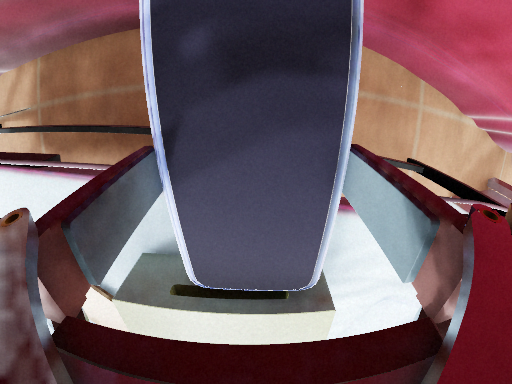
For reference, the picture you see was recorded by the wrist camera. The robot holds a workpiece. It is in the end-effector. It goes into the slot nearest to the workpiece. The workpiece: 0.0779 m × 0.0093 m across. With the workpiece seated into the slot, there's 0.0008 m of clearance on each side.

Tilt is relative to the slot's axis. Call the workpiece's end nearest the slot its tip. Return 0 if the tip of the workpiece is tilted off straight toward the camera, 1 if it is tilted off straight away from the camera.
1

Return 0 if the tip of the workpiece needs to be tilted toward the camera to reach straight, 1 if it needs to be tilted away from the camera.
0

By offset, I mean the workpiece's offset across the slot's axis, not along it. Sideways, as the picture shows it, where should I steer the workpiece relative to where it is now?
Further left

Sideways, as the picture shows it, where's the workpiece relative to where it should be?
Too far right

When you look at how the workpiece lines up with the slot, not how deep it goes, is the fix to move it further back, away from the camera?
Yes
